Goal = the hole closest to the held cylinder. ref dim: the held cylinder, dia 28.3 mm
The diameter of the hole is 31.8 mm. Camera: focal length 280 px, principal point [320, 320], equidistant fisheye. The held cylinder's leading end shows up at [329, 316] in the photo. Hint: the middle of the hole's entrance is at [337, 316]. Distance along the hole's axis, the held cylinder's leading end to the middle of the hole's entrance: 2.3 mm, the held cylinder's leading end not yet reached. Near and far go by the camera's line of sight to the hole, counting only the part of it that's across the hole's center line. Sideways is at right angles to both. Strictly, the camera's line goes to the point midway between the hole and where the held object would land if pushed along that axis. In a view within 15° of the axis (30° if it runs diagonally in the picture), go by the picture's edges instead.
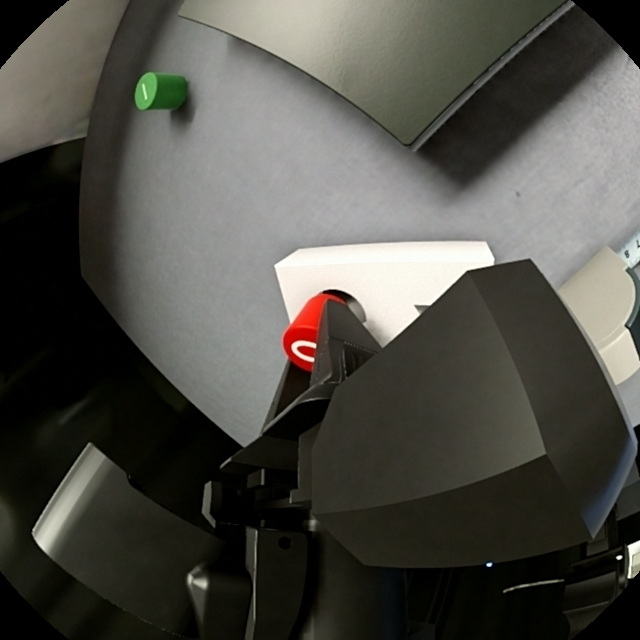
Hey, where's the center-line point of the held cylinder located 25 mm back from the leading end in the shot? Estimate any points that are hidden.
[312, 347]
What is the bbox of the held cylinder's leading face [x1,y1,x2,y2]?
[304, 293, 355, 338]
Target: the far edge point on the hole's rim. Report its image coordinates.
[324, 334]
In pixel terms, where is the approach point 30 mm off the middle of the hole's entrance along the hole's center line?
[313, 349]
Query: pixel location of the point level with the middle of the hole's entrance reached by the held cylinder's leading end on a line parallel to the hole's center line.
[330, 314]
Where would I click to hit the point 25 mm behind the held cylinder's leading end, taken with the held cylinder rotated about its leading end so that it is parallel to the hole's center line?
[308, 343]
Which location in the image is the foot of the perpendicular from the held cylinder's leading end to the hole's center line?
[335, 318]
